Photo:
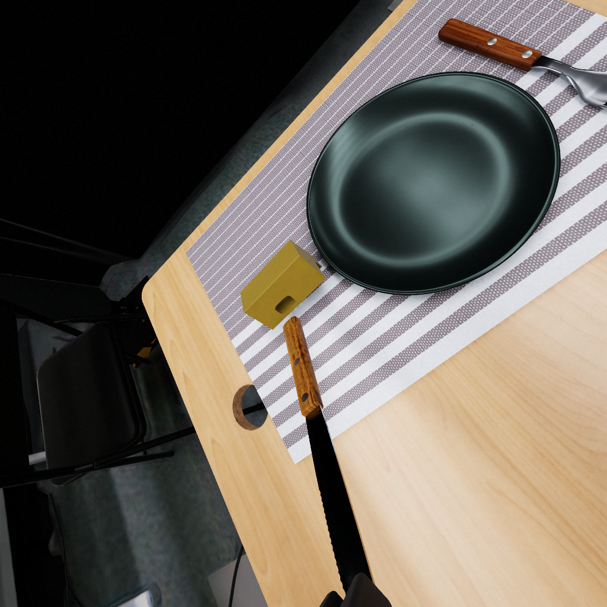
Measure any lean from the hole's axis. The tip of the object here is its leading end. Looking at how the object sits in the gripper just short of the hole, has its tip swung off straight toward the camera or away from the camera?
Its tip has swung 6° away from the camera.
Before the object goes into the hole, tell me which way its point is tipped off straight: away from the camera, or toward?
Away
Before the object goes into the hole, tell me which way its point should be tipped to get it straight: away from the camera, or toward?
Toward
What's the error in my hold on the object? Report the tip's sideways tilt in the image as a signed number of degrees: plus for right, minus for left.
3°
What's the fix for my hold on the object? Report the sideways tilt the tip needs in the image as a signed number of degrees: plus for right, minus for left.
-3°
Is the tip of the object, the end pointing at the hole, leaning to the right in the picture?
Yes
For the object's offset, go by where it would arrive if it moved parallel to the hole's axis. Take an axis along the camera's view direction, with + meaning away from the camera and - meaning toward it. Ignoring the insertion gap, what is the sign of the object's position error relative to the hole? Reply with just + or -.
+
